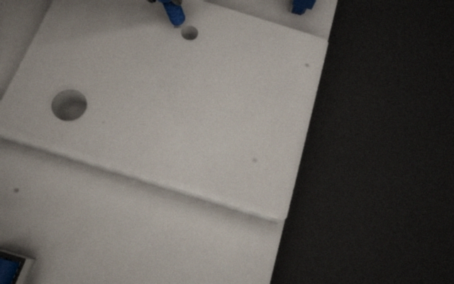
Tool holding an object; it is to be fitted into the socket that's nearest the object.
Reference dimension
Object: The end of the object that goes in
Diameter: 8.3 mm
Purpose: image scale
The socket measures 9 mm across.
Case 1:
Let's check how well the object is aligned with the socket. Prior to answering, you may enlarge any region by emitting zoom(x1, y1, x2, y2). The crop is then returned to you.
zoom(120, 0, 220, 100)
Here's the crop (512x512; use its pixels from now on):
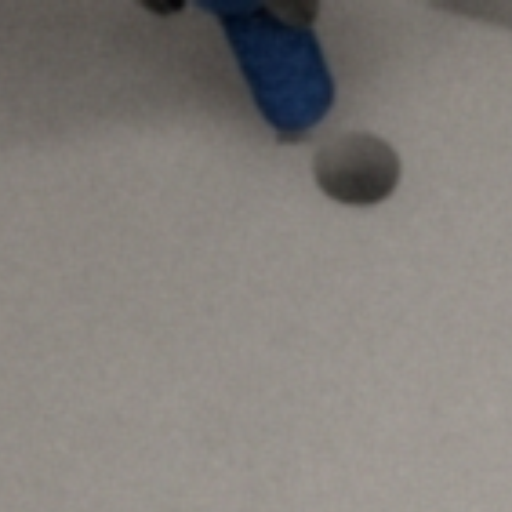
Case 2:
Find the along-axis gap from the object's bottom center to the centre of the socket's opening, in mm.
3.5
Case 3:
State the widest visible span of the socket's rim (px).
85
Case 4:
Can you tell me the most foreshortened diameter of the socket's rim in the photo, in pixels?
73
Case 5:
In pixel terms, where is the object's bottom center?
(297, 99)
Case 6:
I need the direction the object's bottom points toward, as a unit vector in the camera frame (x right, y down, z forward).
[0.16, 0.36, 0.92]
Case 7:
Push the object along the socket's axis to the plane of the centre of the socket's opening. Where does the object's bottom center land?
(298, 118)
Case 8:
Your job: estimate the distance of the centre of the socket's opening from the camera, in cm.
22.1 cm
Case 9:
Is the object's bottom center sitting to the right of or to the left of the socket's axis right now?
Left
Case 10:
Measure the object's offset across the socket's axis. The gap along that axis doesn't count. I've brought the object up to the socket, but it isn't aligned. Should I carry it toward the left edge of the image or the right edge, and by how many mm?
The right edge, 6.2 mm
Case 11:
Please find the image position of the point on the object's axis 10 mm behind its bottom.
(270, 34)
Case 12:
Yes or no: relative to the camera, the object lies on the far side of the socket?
Yes
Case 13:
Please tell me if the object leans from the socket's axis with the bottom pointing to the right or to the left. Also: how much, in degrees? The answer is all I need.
15° right
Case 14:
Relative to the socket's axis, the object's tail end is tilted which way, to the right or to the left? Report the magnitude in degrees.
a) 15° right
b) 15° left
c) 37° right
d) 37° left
b
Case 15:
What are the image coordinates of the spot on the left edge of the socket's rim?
(314, 166)
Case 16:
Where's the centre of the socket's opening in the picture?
(357, 167)
